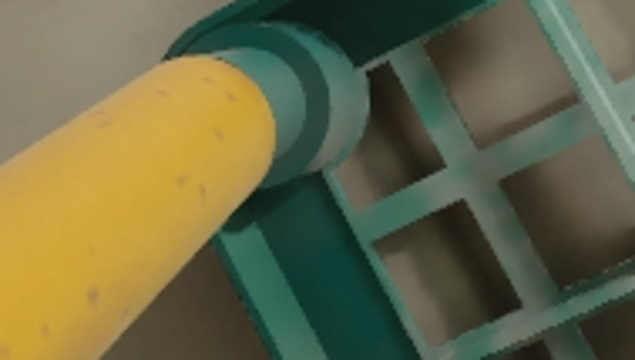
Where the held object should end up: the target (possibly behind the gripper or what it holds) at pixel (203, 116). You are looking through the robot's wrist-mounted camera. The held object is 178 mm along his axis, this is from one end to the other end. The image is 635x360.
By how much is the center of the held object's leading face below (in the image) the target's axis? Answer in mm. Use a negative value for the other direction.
1.9
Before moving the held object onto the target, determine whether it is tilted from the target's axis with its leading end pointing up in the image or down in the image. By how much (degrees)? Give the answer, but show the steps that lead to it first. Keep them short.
Leading end at (196, 133)
50 mm back along its center line: (93, 220)
If it were straight, that would be at (62, 165)
The difference has a component of 59.7 px down in the image
At about 9.81 px/mm, that's 59.7 / 9.81 = 6.1 mm
Its rear end leans asin(6.1 / 50) = 7° that way, so its leading end points up in the image
So: 7 degrees up
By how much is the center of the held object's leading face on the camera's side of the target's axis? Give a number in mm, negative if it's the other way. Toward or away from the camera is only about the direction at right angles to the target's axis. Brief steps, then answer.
Leading end at (196, 133), target at (203, 116)
Gap along the axis ≈ 9.4 mm
Pushed straight on, it lands at (216, 128)
Its miss has a component of 9.5 px toward the camera
Scale that way ≈ 7.62 px/mm
Offset = 9.5 / 7.62 = 1.2 mm
So: 1.2
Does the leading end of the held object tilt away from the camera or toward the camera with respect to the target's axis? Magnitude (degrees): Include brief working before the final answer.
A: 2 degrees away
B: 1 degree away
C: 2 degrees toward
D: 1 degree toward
Leading end at (196, 133)
50 mm back along its center line: (93, 220)
If it were straight, that would be at (62, 165)
The difference has a component of 16.5 px toward the camera
At about 9.28 px/mm, that's 16.5 / 9.28 = 1.8 mm
Its rear end leans asin(1.8 / 50) = 2° that way, so its leading end points away from the camera
So: A
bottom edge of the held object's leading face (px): (216, 209)
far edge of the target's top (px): (145, 129)
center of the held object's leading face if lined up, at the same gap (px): (182, 120)
